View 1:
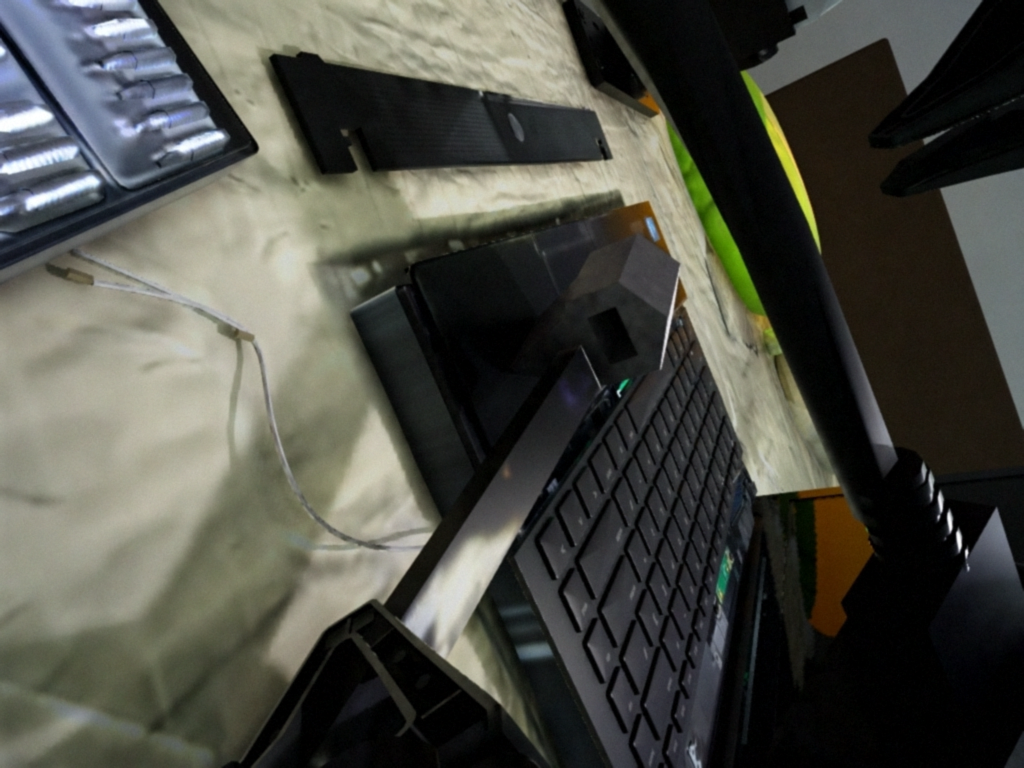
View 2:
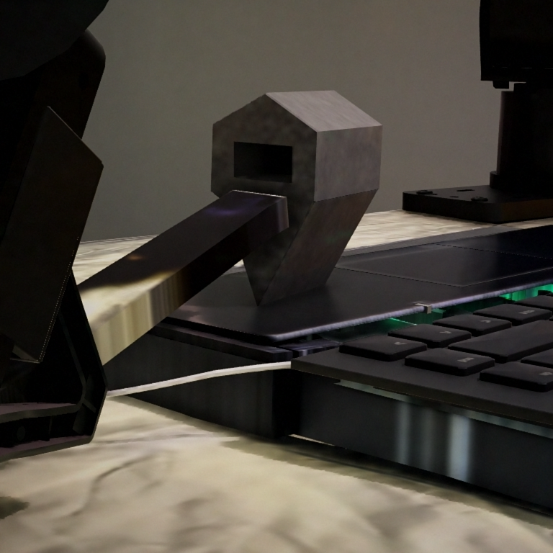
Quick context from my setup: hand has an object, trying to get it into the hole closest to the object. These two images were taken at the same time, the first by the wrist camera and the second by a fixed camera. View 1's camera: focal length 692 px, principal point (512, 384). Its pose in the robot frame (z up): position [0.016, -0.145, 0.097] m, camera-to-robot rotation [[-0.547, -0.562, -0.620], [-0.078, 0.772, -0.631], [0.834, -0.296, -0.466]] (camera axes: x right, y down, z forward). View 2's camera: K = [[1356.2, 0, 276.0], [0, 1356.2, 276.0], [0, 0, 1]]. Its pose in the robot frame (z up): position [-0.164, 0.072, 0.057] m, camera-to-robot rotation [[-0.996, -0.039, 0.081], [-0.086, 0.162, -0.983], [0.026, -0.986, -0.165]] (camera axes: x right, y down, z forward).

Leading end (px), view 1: (581, 369)
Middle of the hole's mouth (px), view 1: (612, 336)
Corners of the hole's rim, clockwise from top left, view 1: (585, 317), (615, 306), (638, 355), (609, 365)
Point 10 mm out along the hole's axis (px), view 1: (607, 351)
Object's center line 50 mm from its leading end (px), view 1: (515, 474)
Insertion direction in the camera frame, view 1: [0.28, -0.51, 0.82]
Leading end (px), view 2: (261, 207)
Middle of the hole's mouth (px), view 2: (262, 162)
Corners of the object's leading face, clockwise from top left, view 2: (232, 189), (289, 195), (290, 226), (234, 219)
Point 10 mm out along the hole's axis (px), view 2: (245, 164)
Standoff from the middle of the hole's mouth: 7.5 mm
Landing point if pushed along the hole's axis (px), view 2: (274, 205)
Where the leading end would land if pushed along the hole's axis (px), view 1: (585, 358)

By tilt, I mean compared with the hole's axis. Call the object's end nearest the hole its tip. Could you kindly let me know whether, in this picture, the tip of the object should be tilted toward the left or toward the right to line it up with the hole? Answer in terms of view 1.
The tip should be tilted toward the left.

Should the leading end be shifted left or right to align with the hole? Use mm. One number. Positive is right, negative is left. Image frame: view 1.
5.7

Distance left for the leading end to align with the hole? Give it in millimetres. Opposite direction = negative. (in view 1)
-5.7

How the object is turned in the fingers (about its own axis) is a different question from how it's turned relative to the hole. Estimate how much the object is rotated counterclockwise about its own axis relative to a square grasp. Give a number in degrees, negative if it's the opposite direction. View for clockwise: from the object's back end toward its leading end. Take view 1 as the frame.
-2

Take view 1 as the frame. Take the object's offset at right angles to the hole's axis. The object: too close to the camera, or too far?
Too far

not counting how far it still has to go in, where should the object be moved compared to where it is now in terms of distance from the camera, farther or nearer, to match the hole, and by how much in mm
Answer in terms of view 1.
nearer, 10.8 mm

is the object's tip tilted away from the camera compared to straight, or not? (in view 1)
no

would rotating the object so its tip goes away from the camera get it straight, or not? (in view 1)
yes

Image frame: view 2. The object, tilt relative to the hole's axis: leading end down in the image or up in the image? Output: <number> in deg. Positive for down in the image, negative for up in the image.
-11
